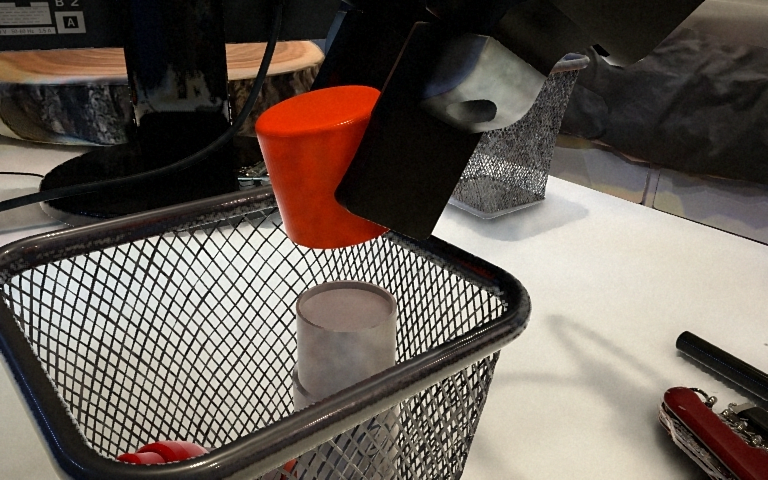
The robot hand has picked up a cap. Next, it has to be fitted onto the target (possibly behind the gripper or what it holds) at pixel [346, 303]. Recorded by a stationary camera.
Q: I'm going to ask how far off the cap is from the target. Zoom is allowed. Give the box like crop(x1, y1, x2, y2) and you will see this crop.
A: crop(160, 0, 540, 380)
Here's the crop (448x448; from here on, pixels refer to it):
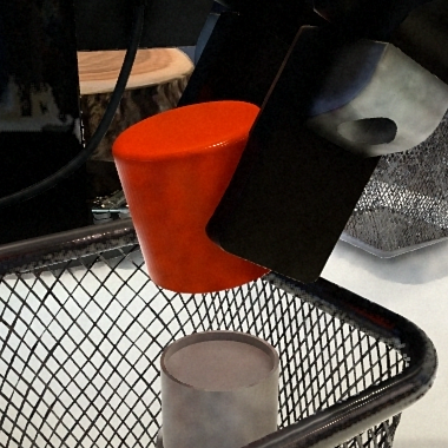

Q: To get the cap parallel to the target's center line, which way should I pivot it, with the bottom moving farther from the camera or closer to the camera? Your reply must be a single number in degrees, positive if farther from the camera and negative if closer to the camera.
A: -5

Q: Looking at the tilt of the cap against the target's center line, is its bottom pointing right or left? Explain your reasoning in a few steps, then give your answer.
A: Bottom at (219, 255)
20 mm back along its center line: (194, 155)
If it were straight, that would be at (220, 149)
The difference has a component of 25.6 px left
At about 5.77 px/mm, that's 25.6 / 5.77 = 4.4 mm
Its back end leans asin(4.4 / 20) = 13° that way, so its bottom points right
So: right

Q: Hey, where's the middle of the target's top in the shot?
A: (219, 358)

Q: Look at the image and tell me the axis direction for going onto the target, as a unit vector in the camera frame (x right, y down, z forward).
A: [-0.03, 0.91, 0.42]

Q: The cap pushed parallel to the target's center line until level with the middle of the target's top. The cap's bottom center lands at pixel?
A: (219, 356)

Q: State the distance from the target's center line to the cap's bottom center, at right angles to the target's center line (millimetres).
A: 0.5
